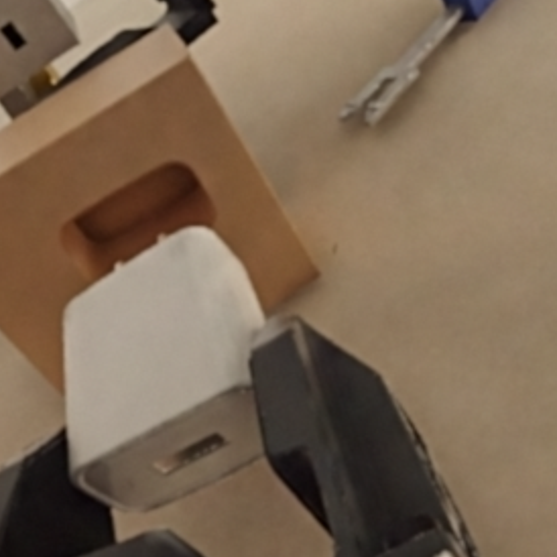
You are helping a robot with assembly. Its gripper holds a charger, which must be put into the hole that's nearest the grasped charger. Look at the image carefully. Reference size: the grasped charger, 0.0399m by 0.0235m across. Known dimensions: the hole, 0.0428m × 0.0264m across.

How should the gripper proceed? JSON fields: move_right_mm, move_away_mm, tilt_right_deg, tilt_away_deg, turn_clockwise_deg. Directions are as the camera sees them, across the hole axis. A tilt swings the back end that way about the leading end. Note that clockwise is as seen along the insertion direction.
{"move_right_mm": -0.3, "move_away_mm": 5.1, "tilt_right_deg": 1, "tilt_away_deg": -6, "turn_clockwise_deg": 5}
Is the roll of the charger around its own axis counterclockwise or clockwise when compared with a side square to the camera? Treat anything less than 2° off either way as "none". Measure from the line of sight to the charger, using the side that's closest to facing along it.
Counterclockwise
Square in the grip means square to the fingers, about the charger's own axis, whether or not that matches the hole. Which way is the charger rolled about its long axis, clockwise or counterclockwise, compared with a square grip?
Counterclockwise
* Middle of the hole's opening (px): (138, 226)
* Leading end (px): (145, 253)
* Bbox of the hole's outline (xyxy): [47, 150, 226, 294]
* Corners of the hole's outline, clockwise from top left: (47, 230), (180, 150), (226, 221), (100, 294)
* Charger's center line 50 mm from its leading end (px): (178, 412)
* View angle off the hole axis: 29°
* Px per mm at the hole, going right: 3.6
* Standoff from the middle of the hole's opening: 23.0 mm
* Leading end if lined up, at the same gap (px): (147, 270)
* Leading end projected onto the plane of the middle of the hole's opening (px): (136, 210)
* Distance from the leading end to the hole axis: 5.1 mm
